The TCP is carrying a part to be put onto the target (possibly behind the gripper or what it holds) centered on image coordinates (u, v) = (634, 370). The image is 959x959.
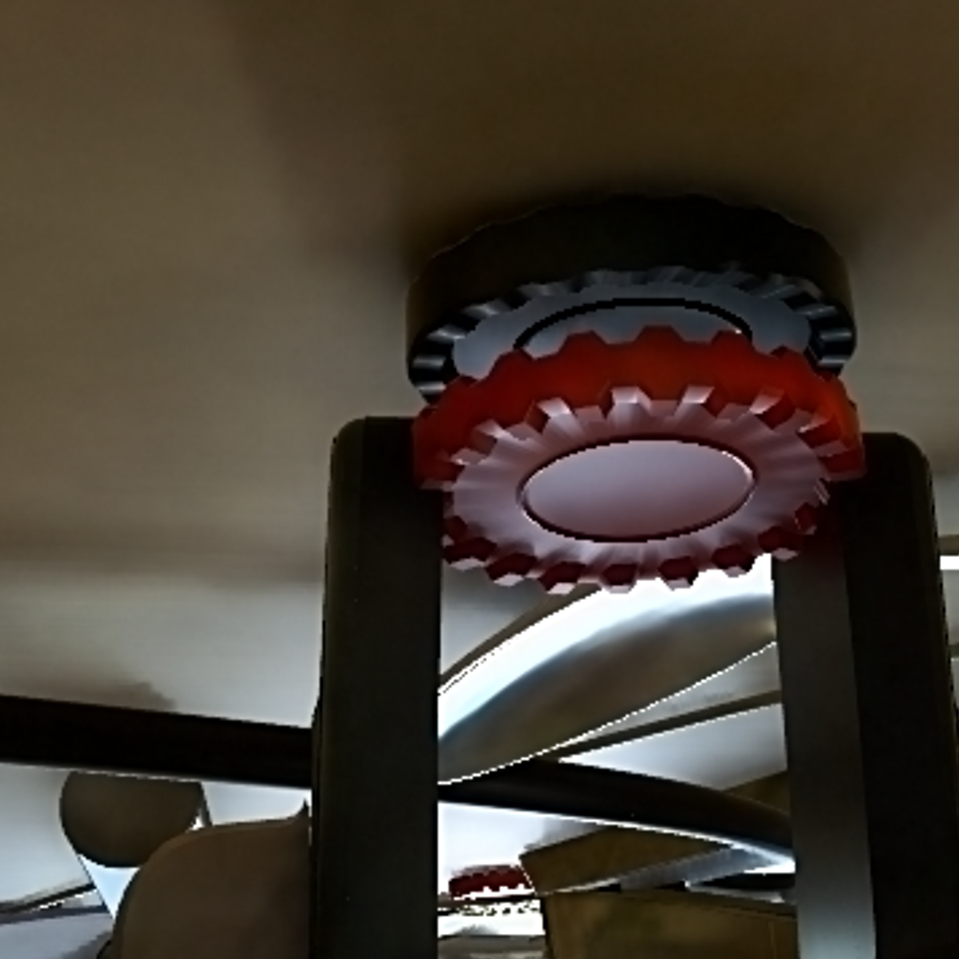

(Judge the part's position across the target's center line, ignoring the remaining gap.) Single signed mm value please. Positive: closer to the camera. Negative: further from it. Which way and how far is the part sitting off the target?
-1.7
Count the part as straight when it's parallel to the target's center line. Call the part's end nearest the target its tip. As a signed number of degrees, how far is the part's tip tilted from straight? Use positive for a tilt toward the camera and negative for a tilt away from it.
-7°
